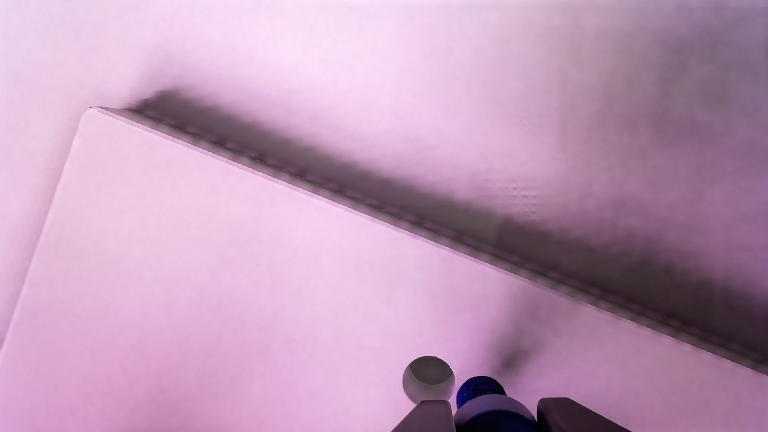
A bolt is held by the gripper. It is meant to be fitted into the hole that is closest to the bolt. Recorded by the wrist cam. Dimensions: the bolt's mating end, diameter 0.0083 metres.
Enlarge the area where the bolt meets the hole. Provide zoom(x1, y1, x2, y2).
zoom(370, 162, 640, 432)
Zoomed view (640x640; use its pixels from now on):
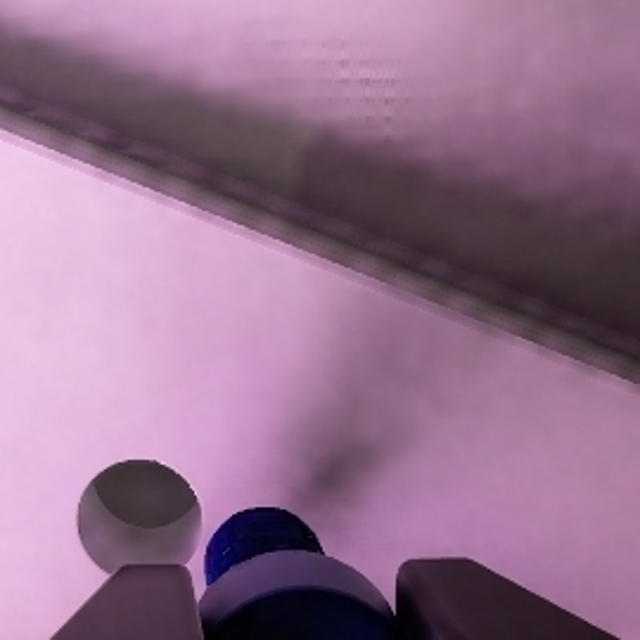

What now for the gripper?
Swing the bolt's tail end 3 degrees left and 2 degrees to the far side, pivoting on its leading end. Move the bolt 8.9 mm left. Then slide it straight in.

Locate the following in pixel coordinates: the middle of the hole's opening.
[139, 521]

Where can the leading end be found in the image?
[263, 563]

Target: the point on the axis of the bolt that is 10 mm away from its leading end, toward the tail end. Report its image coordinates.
[275, 604]

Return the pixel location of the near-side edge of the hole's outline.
[143, 460]

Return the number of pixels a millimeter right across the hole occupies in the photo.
13.7

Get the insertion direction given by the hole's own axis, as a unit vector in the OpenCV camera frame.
[0.10, -0.07, 0.99]

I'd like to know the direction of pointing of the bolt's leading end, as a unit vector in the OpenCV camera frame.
[0.05, -0.03, 1.00]

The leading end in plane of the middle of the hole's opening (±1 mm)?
No

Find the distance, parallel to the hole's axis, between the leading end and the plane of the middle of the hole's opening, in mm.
6.7 mm

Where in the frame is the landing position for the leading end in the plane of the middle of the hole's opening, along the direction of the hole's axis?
[261, 536]
